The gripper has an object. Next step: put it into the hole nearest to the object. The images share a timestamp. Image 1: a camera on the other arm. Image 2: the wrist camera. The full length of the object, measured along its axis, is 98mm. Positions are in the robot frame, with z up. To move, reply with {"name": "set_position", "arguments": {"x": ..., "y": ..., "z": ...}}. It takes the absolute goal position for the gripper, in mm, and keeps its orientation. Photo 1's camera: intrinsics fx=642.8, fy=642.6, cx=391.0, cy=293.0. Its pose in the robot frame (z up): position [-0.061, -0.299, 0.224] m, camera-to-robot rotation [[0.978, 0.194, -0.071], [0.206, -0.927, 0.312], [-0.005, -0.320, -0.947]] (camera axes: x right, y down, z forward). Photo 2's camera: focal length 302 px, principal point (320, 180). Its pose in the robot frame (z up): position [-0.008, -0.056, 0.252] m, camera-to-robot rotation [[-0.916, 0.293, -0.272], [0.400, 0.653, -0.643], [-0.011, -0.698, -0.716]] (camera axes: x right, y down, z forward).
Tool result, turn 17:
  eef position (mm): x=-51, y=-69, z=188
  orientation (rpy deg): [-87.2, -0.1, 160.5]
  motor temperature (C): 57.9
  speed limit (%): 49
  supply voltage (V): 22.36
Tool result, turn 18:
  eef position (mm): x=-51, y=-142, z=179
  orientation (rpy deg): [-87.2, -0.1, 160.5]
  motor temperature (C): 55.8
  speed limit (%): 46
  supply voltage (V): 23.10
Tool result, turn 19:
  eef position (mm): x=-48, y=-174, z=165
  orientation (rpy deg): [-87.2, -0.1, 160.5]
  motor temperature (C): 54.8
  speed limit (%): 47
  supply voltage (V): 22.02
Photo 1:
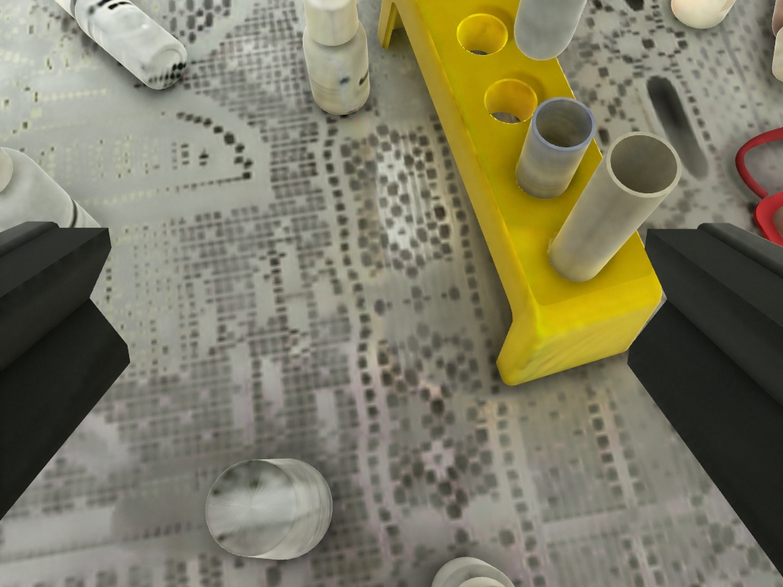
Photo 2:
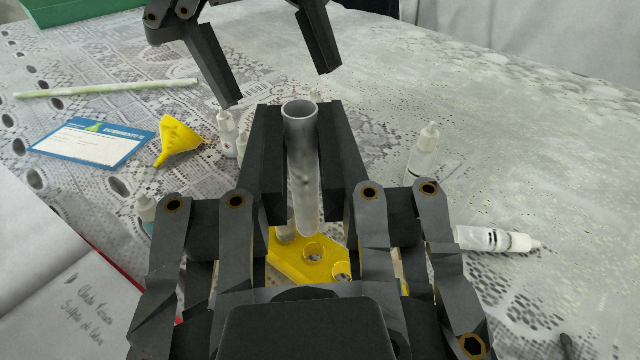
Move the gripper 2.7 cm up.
{"name": "set_position", "arguments": {"x": -48, "y": -174, "z": 192}}
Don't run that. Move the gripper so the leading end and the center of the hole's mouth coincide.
{"name": "set_position", "arguments": {"x": -51, "y": -173, "z": 137}}
